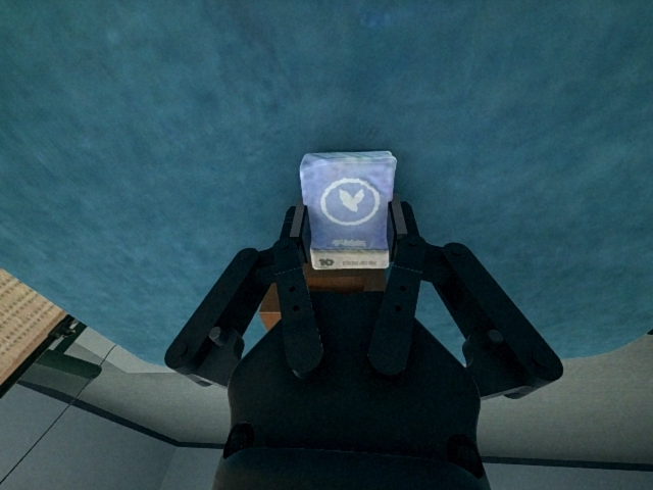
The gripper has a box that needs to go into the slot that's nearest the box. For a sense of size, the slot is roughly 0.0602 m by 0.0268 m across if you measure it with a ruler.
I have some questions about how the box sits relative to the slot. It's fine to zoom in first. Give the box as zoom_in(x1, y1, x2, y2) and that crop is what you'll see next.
zoom_in(250, 120, 480, 350)
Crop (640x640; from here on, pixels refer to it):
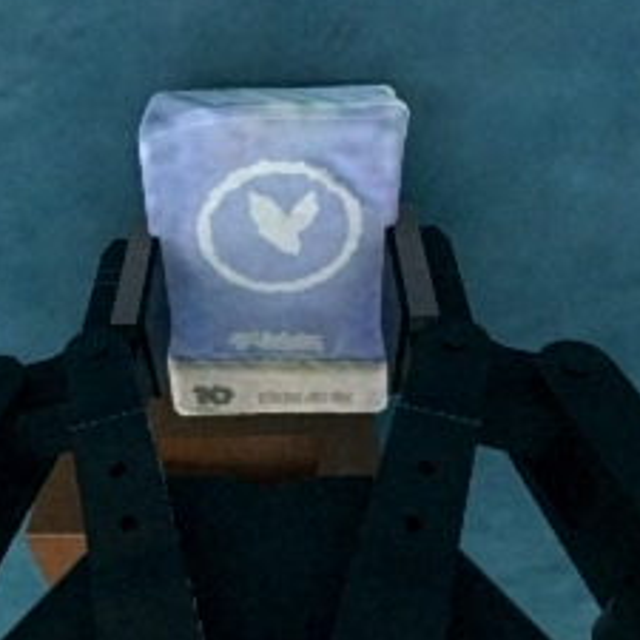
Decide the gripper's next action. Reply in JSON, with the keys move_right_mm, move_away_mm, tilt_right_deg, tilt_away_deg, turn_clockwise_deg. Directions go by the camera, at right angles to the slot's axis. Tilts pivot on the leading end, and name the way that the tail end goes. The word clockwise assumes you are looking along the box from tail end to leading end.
{"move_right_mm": -18.8, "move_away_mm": -0.7, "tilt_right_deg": -2, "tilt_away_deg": -7, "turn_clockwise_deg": 0}
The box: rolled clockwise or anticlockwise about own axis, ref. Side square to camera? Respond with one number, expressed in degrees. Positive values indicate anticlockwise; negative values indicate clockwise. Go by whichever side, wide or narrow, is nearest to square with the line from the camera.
-1
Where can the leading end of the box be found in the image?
x=276, y=392
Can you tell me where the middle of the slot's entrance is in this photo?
x=216, y=471
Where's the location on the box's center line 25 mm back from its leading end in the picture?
x=274, y=310
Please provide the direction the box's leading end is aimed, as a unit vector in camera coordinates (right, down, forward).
[0.07, 0.83, 0.55]
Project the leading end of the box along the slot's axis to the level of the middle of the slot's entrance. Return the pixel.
x=280, y=463
